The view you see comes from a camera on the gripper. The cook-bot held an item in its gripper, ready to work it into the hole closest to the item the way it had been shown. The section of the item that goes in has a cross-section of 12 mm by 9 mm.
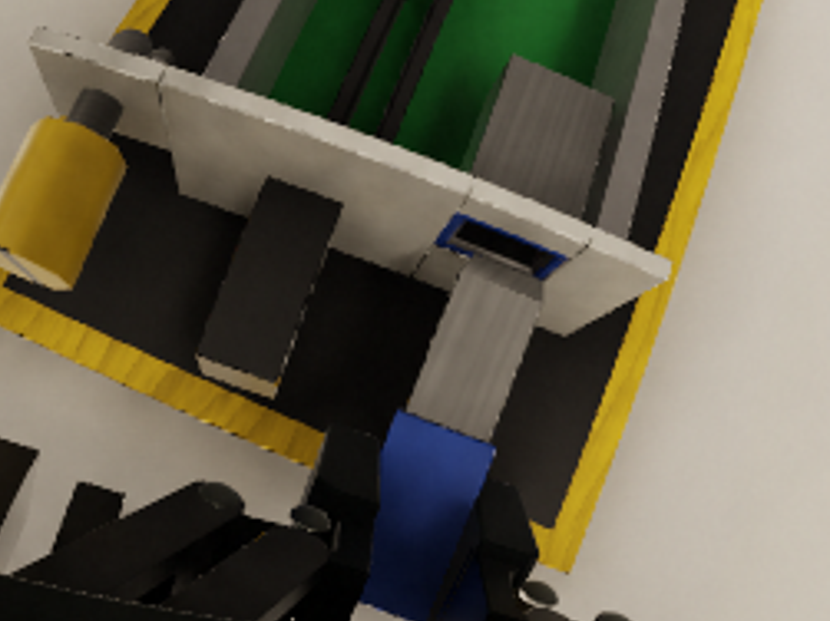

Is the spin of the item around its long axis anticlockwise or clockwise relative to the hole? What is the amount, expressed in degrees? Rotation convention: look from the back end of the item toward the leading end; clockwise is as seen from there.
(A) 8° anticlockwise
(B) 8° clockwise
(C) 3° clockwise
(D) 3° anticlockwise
A
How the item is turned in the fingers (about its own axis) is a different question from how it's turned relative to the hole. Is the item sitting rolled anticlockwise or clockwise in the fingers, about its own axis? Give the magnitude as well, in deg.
anticlockwise, 8°
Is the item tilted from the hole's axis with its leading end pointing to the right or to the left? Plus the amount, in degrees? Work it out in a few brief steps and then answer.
Leading end at (506, 270)
30 mm back along its center line: (427, 473)
If it were straight, that would be at (441, 478)
The difference has a component of 15.1 px to the left
At about 7.51 px/mm, that's 15.1 / 7.51 = 2.0 mm
Its back end leans asin(2.0 / 30) = 4° that way, so its leading end points to the right
=> right, 4°
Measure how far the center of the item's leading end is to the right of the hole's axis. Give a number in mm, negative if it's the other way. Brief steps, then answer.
Leading end at (506, 270), hole at (499, 250)
Gap along the axis ≈ 3.7 mm
Pushed straight in, it lands at (513, 246)
Its miss has a component of 12.6 px to the right
Scale that way ≈ 7.11 px/mm
Offset = 12.6 / 7.11 = 1.8 mm
=> 1.8
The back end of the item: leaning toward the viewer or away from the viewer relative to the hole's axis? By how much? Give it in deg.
away, 12°
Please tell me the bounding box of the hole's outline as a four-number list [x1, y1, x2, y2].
[446, 220, 555, 277]
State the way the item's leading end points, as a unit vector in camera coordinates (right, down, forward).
[0.36, -0.93, -0.01]
